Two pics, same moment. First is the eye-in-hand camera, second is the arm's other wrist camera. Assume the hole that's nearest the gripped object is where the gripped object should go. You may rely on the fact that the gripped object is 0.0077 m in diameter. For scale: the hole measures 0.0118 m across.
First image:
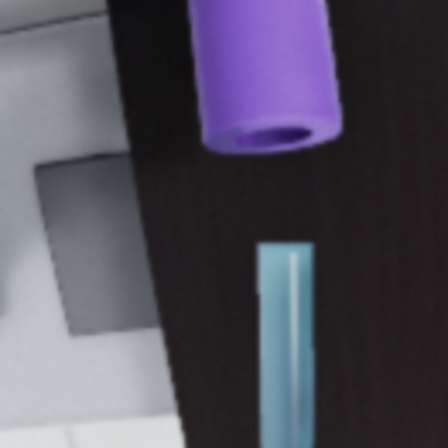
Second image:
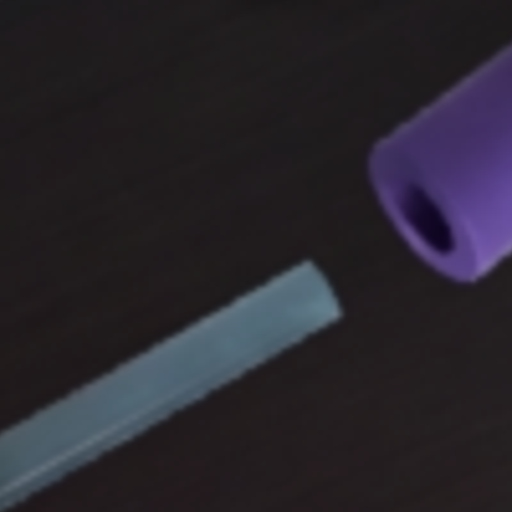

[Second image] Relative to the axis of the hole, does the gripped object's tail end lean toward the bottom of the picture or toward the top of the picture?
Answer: Up
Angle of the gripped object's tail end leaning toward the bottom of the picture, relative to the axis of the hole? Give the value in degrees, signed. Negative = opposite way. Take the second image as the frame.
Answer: -7
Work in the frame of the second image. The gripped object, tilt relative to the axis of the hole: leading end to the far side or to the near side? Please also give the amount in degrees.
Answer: 0°
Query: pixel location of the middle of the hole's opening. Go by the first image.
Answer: (273, 137)
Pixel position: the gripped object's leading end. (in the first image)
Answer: (285, 244)
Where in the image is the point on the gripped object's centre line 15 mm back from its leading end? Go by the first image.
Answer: (286, 347)
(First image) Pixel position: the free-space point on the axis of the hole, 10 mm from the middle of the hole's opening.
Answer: (280, 204)
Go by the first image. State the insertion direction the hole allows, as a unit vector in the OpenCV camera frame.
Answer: [-0.11, -0.99, -0.13]
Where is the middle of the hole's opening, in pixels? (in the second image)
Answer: (421, 215)
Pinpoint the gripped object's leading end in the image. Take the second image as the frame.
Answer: (321, 289)
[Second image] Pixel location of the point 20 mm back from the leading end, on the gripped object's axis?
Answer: (176, 372)
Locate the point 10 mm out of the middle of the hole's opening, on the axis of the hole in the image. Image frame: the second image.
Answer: (359, 262)
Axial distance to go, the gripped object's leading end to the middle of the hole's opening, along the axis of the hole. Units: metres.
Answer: 0.0157 m
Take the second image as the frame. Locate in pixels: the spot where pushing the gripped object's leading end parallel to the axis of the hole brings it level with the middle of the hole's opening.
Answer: (419, 214)
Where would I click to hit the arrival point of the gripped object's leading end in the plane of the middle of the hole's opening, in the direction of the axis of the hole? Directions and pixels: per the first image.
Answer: (273, 138)
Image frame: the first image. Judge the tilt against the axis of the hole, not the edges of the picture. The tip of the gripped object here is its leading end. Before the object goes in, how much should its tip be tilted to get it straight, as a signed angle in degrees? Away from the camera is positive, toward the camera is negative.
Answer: +4°
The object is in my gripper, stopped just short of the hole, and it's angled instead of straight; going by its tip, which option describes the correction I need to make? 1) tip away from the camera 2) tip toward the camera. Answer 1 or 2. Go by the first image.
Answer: 1
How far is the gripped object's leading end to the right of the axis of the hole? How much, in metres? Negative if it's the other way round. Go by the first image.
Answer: 0.0000
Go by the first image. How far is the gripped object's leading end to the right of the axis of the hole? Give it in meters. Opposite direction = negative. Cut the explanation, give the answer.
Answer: 0.0000
